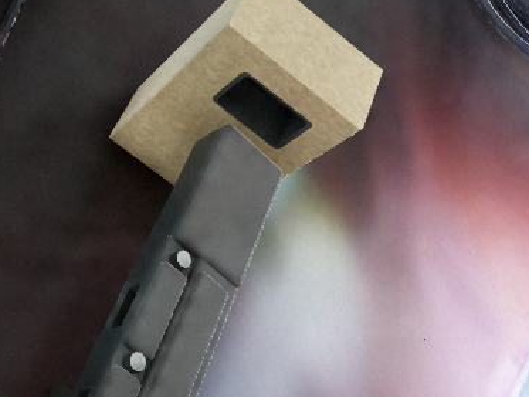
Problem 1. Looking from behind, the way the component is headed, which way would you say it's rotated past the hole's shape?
Clockwise.

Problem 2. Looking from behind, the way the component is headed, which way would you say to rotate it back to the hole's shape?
Counterclockwise.

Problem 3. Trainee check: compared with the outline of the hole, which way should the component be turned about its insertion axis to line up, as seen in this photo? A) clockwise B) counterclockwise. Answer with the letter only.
B

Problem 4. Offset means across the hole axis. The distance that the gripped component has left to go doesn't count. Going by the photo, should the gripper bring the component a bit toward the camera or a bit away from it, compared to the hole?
A bit away from the camera, 1 mm.

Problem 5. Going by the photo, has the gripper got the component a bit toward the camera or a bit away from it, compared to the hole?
A bit toward the camera, 1 mm.

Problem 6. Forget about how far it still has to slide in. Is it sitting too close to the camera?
Yes
